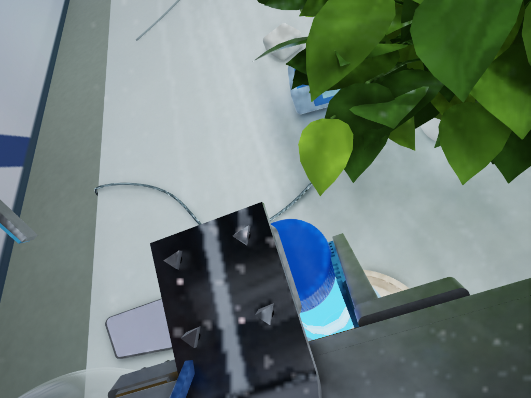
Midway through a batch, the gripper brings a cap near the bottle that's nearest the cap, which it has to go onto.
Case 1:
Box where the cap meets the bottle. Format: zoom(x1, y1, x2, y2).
zoom(220, 180, 390, 350)
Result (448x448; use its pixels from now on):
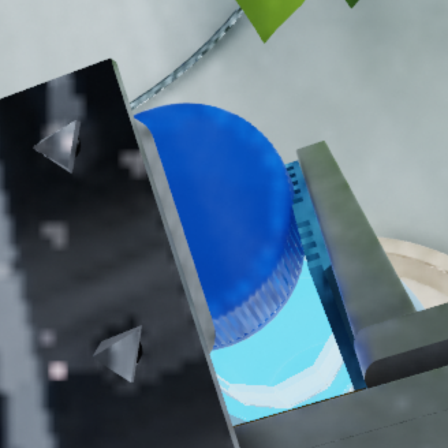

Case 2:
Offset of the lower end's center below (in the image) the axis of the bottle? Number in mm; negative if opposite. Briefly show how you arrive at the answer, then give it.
Lower end at [198, 243], bottle at [254, 302]
Gap along the axis ≈ 20.9 mm
Pushed straight on, it lands at [222, 275]
Its miss has a component of 29.9 px up in the image
Scale that way ≈ 4.81 px/mm
Offset = 29.9 / 4.81 = 6.2 mm
Final answer: -6.2

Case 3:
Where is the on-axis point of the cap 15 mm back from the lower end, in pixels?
[179, 215]

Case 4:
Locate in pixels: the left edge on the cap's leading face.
[97, 253]

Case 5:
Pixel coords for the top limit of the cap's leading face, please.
[194, 146]

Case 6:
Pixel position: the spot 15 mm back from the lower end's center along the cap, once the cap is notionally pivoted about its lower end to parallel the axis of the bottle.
[178, 216]
